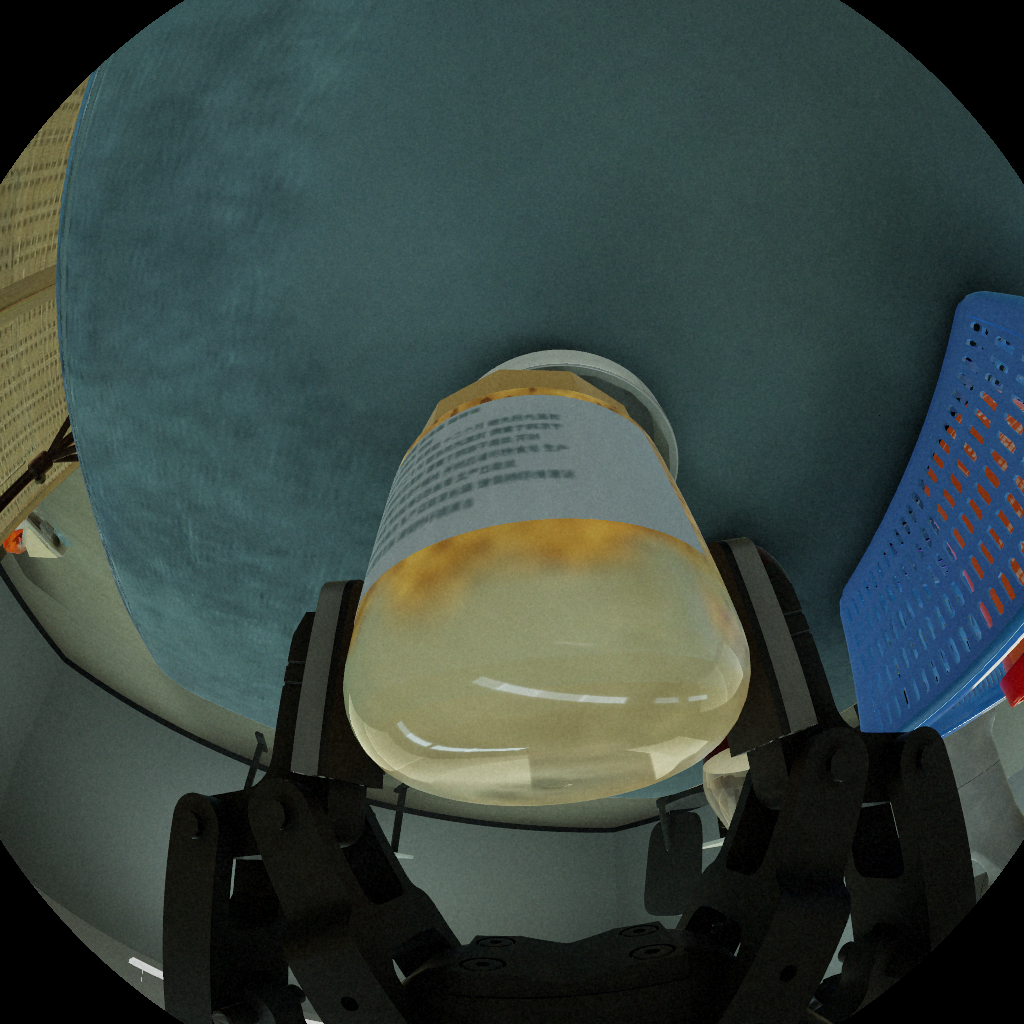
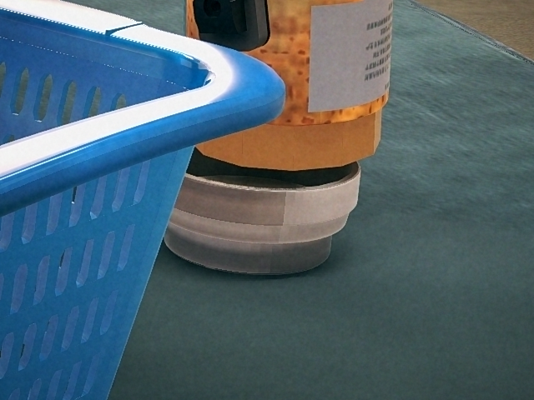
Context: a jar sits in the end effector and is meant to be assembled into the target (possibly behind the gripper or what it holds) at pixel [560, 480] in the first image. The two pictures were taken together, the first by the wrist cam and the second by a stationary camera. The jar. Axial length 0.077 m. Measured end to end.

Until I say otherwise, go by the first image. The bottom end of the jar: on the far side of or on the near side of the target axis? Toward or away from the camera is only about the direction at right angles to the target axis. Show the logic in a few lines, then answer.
The first image: leading end at (528, 477), target at (560, 480)
The second image: leading end at (284, 139), target at (254, 157)
Let g be the gap along the axis, d the offset away from the first image's camera, and s the offset to the right in the first image
s ≈ -9.0 mm
In the first image it looks -1.6 mm out along the axis: 0.57 g + 0.82 d + 0.05 s = -1.6
In the second image it looks 6.8 mm out along the axis: 0.96 g + 0.16 d - 0.24 s = 6.8
Solving: g = 5.7 mm, d = -5.4 mm
So: Near side

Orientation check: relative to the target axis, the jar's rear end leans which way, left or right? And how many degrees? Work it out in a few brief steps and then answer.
Leading end at (528, 477)
50 mm back along its center line: (543, 640)
If it were straight, that would be at (525, 636)
The difference has a component of 17.9 px right
At about 5.5 px/mm, that's 17.9 / 5.5 = 3.3 mm
Its rear end leans asin(3.3 / 50) = 4° that way, so its leading end points left
So: Right, 4 deg

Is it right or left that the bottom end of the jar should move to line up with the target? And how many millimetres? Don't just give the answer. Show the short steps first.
Leading end at (528, 477), target at (560, 480)
Gap along the axis ≈ 5.8 mm
Pushed straight in, it lands at (528, 465)
Its miss has a component of 31.7 px left
Scale that way ≈ 3.54 px/mm
Offset = 31.7 / 3.54 = 9.0 mm
So: Right, 9.0 mm

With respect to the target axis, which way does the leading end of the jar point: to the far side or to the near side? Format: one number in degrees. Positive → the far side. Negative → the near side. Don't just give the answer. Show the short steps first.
Leading end at (528, 477)
50 mm back along its center line: (543, 640)
If it were straight, that would be at (525, 636)
The difference has a component of 5.5 px to the far side
At about 3.0 px/mm, that's 5.5 / 3.0 = 1.8 mm
Its rear end leans asin(1.8 / 50) = 2° that way, so its leading end points to the near side
So: -2

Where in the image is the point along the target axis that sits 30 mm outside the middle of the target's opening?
(567, 554)

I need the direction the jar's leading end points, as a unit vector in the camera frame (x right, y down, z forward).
[-0.03, -0.66, 0.75]

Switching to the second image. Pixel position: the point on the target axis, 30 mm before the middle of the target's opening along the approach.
(262, 69)

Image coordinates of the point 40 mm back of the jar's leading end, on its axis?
(287, 21)

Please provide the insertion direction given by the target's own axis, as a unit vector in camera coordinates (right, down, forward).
[-0.09, 0.95, 0.31]

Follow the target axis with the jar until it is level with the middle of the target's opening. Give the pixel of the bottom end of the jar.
(283, 156)
